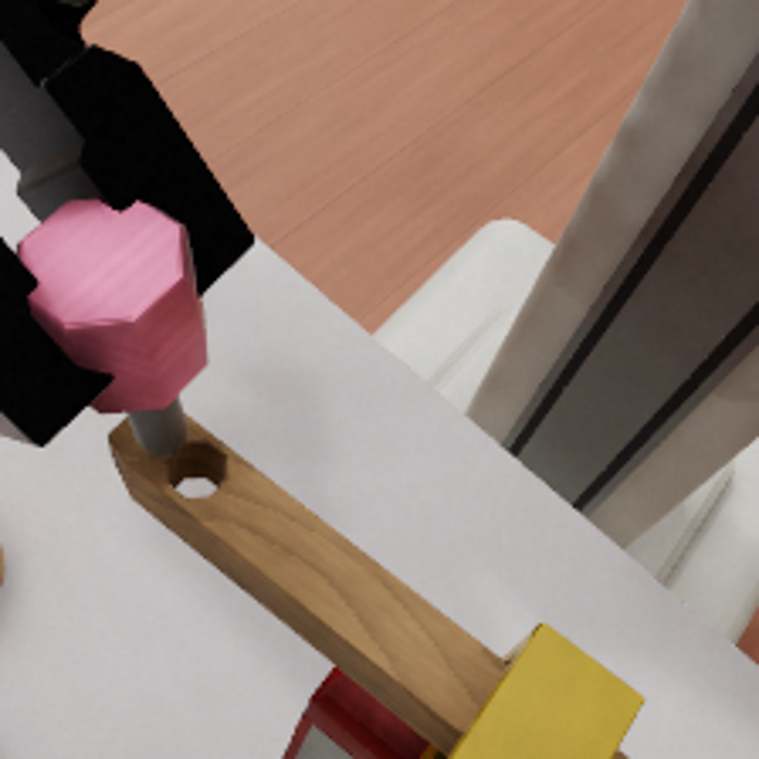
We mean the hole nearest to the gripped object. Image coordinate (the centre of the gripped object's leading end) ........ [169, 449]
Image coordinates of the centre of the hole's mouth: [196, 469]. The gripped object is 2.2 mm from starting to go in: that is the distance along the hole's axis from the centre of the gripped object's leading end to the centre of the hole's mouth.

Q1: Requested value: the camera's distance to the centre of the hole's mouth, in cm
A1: 9.9 cm

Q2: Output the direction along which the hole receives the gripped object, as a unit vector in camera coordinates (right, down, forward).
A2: [-0.14, 0.48, 0.86]

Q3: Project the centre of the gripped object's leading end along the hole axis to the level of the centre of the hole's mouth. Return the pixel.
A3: [169, 458]

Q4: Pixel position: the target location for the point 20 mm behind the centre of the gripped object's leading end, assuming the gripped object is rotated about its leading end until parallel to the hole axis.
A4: [165, 344]

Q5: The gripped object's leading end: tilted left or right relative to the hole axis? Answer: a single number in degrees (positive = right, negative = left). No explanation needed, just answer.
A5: 8

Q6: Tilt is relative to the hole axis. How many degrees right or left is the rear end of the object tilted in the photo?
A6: 8° left.

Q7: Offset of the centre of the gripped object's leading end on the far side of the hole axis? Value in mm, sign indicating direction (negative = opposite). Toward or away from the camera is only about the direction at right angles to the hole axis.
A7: 1

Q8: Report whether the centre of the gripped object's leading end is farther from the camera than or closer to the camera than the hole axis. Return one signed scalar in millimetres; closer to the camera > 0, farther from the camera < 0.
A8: -1

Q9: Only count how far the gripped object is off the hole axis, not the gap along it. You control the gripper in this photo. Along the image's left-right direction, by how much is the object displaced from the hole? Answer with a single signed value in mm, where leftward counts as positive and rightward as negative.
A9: +3 mm

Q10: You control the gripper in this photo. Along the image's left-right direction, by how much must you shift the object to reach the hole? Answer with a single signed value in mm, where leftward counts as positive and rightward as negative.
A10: -3 mm

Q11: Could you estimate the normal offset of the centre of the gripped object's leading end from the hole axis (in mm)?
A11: 3
